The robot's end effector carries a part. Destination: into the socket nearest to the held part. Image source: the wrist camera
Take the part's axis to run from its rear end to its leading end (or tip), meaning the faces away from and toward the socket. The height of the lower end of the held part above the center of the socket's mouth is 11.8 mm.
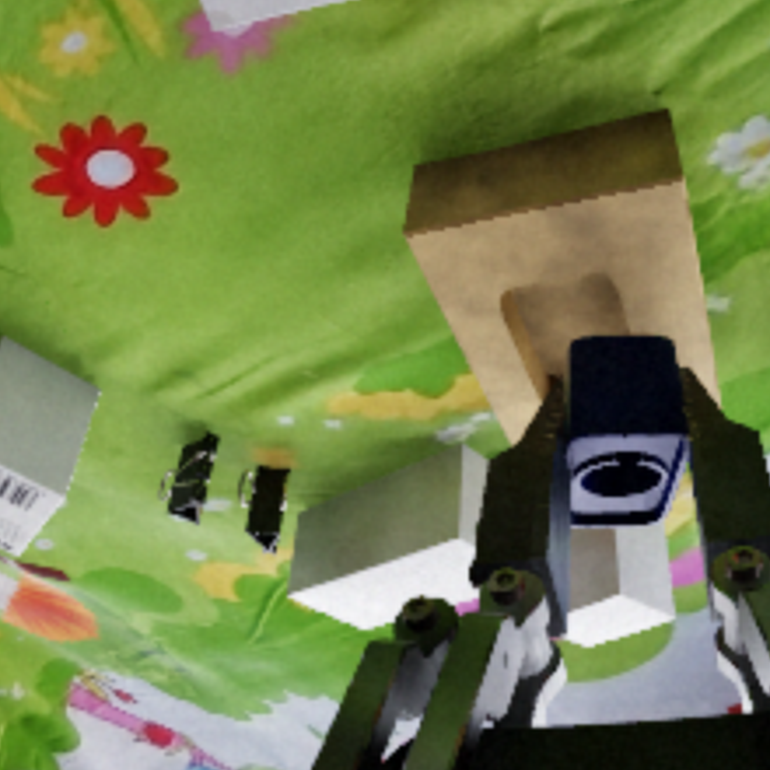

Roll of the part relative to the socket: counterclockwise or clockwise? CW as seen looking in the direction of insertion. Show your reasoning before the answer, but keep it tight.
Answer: Across its leading end, its midline runs from (562, 388) to (664, 387)
Matched to the socket, that would run from (564, 395) to (664, 380)
So it's rolled about 15° clockwise
Answer: Clockwise
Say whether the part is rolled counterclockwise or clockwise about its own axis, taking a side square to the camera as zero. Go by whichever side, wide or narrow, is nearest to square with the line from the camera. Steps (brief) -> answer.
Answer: Across its leading end, its midline runs from (562, 388) to (664, 387)
Square to the camera, that would run from (563, 391) to (664, 384)
So it's rolled about 7° clockwise
Answer: Clockwise
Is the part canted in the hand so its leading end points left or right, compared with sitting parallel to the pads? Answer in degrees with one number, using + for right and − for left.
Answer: 0
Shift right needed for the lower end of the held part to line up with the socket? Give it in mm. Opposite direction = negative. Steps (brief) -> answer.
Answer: Leading end at (613, 388), socket at (576, 351)
Gap along the axis ≈ 11.8 mm
Pushed straight in, it lands at (610, 348)
Its miss has a component of 33.7 px right
Scale that way ≈ 4.22 px/mm
Offset = 33.7 / 4.22 = 8.0 mm
Answer: -8.0
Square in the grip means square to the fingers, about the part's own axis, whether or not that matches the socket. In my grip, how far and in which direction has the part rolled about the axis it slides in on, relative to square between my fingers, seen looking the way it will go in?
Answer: 11° clockwise
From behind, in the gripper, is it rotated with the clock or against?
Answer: with
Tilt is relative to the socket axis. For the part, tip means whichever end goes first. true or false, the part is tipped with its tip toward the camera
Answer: true
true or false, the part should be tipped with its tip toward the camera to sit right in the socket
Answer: false
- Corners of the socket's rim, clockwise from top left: (491, 291), (612, 269), (649, 402), (547, 419)
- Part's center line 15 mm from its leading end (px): (618, 446)
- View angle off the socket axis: 50°
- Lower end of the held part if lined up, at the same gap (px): (579, 391)
